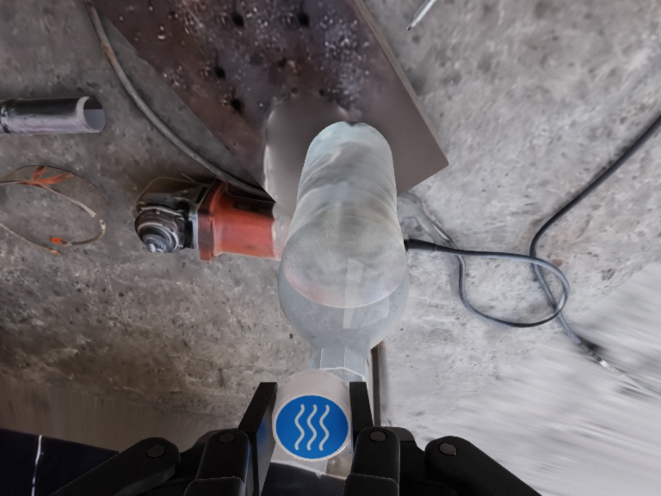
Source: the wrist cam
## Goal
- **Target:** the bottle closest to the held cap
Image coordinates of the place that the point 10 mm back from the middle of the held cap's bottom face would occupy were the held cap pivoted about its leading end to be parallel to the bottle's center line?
(311, 429)
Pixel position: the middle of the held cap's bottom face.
(314, 404)
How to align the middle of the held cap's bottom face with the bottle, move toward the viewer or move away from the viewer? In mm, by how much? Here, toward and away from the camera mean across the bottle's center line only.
away, 0.3 mm
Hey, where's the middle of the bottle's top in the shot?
(338, 384)
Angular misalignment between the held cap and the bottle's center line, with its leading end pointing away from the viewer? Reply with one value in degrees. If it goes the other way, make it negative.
27
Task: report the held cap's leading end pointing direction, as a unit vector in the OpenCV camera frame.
[0.02, -0.21, 0.98]
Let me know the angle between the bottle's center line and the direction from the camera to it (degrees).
59°
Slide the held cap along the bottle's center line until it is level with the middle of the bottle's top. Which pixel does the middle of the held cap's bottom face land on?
(316, 381)
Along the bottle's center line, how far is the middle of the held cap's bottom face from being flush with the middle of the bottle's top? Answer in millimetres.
10.1 mm
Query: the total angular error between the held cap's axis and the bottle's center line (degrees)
27°
